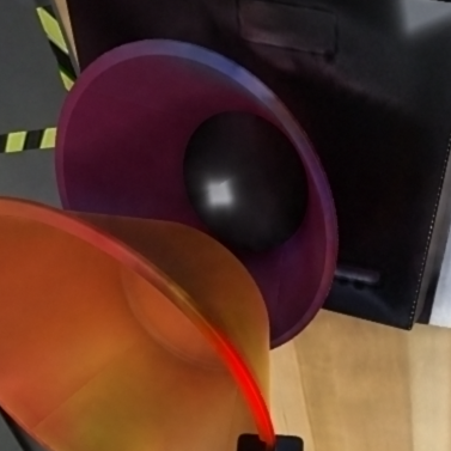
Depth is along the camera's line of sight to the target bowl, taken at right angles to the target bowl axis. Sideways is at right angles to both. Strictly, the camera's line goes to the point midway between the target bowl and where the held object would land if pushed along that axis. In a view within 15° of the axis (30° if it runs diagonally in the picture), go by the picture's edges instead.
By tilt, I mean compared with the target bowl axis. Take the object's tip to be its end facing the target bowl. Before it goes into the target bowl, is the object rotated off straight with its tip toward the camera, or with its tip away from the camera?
It's rotated with its tip toward the camera.
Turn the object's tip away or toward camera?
away
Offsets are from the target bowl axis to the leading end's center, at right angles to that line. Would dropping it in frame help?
No
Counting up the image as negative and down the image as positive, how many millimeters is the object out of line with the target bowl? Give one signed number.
+21.7 mm
